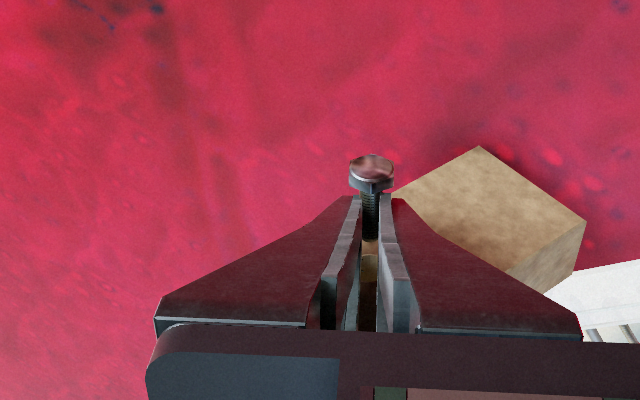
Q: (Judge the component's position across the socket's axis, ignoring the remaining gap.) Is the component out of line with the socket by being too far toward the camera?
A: No

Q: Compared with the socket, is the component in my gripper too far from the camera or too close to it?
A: It's too far from the camera.

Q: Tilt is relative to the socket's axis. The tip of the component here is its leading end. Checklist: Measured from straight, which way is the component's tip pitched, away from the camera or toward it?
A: The tip is pitched 4° toward the camera.
